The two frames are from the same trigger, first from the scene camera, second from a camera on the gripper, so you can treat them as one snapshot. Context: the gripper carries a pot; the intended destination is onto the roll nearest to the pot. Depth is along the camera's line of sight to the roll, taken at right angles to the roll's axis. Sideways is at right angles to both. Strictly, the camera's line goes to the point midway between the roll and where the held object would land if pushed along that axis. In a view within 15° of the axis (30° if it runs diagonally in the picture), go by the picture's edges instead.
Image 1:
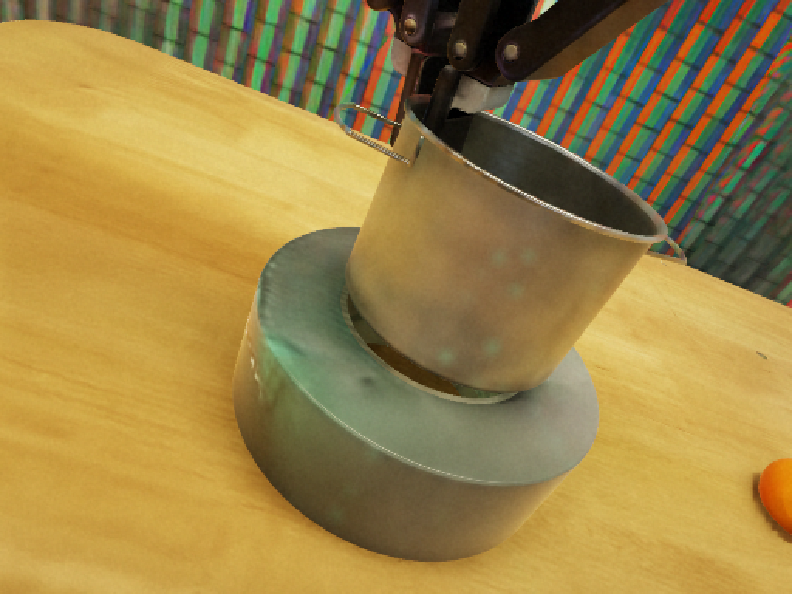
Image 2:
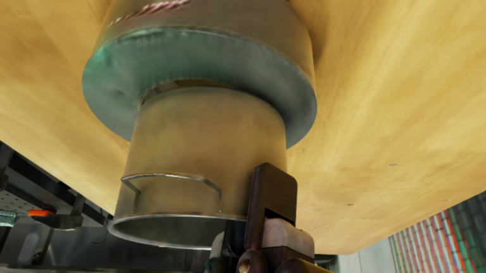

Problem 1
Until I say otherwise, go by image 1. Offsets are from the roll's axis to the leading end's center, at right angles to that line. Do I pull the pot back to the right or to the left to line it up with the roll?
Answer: left

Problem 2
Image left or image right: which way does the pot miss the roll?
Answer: Image right

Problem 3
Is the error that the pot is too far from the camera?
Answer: Yes

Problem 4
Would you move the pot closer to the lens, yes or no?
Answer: Yes

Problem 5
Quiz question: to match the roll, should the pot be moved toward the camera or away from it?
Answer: Toward it

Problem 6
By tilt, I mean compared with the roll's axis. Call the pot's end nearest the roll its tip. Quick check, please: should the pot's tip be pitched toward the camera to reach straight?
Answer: No

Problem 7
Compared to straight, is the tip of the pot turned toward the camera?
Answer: Yes
